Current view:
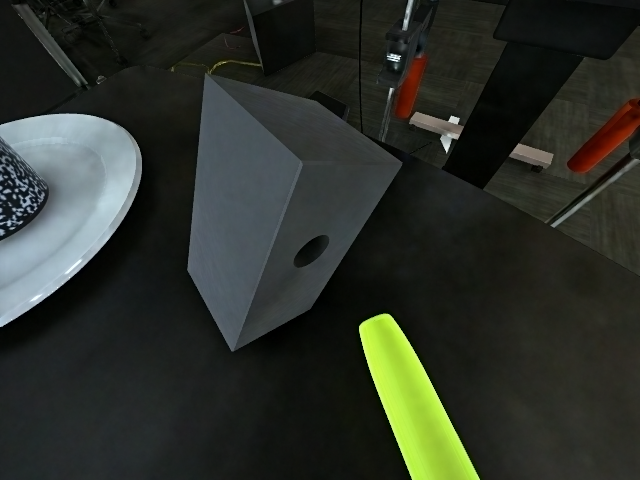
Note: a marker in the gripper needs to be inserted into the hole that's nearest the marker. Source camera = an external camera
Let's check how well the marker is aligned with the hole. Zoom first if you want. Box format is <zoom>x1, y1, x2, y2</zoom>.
<zoom>200, 110, 570, 480</zoom>
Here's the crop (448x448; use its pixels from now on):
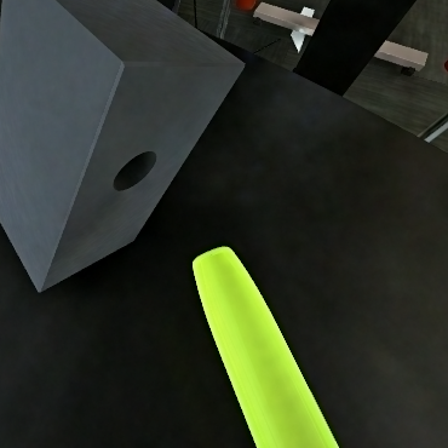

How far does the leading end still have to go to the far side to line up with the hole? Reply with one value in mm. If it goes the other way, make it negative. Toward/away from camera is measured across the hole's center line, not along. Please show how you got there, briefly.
Leading end at (210, 253), hole at (135, 171)
Gap along the axis ≈ 28.2 mm
Pushed straight in, it lands at (132, 165)
Its miss has a component of 6.9 px to the near side
Scale that way ≈ 1.59 px/mm
Offset = 6.9 / 1.59 = 4.3 mm
Answer: +4.3

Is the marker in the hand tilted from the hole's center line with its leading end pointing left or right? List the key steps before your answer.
Leading end at (210, 253)
20 mm back along its center line: (256, 357)
If it were straight, that would be at (284, 338)
The difference has a component of 33.9 px left
At about 5.38 px/mm, that's 33.9 / 5.38 = 6.3 mm
Its rear end leans asin(6.3 / 20) = 18° that way, so its leading end points right
Answer: Right
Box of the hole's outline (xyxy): [113, 151, 156, 190]
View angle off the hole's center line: 66°
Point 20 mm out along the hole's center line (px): (185, 228)
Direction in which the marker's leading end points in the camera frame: [-0.33, -0.81, 0.48]
